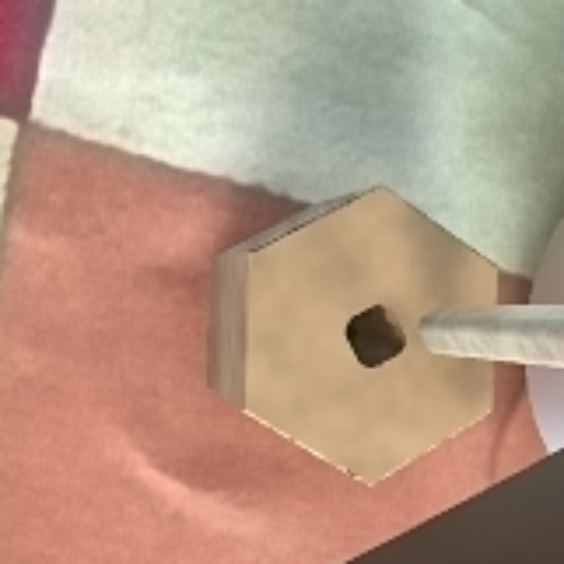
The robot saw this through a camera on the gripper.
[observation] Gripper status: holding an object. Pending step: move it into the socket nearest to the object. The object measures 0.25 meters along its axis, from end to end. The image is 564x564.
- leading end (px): [439, 329]
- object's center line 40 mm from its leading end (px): [546, 335]
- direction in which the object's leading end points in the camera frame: [-0.40, 0.00, 0.92]
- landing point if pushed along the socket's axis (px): [425, 327]
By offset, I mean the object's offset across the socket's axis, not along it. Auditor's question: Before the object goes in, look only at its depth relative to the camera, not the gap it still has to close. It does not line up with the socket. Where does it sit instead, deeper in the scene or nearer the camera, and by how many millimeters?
Deeper in the scene, 9 mm
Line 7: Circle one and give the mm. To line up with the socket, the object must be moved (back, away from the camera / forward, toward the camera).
Forward, toward the camera, 9 mm
